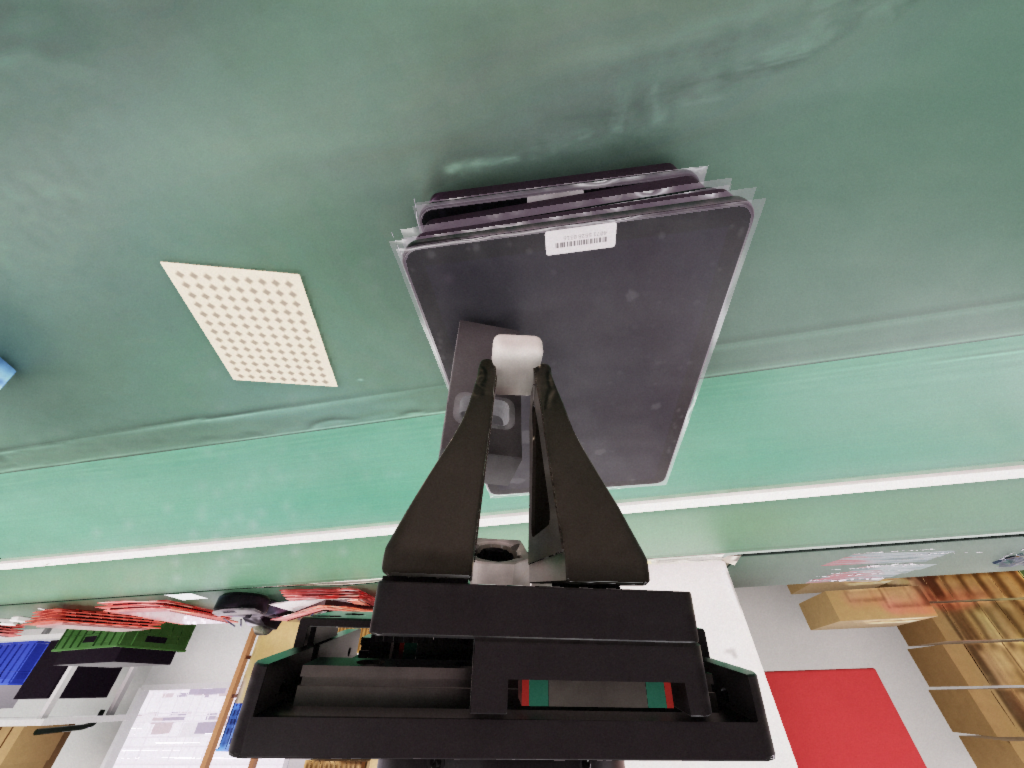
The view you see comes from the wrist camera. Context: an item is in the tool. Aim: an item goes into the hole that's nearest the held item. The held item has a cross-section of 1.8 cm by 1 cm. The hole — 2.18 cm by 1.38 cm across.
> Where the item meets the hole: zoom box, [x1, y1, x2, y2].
[430, 330, 580, 480]
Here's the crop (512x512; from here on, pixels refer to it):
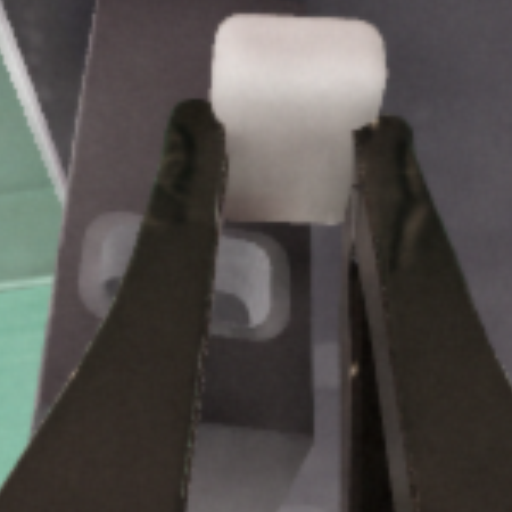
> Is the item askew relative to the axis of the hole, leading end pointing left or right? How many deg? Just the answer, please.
8° right
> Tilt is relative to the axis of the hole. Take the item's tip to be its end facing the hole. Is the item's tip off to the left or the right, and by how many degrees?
The right, 8°
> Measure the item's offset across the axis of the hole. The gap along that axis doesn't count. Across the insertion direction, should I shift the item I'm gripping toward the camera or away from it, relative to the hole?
I should shift it toward the camera.
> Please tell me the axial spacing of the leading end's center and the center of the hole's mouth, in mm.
16
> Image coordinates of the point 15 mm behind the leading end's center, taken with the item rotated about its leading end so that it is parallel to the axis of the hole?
(311, 114)
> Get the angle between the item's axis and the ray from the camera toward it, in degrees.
41
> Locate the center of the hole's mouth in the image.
(187, 274)
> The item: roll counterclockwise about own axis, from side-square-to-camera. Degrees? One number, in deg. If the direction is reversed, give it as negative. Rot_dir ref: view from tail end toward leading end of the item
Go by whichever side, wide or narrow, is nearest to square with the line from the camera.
8
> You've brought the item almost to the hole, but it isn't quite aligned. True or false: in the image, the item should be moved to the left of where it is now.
True
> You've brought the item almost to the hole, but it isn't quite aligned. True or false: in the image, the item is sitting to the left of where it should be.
False
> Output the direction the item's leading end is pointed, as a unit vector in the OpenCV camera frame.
[-0.10, 0.66, 0.75]
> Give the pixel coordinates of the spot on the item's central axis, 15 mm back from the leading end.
(292, 111)
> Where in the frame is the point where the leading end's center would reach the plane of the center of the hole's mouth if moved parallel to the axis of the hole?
(250, 278)
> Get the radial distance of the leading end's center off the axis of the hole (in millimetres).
8
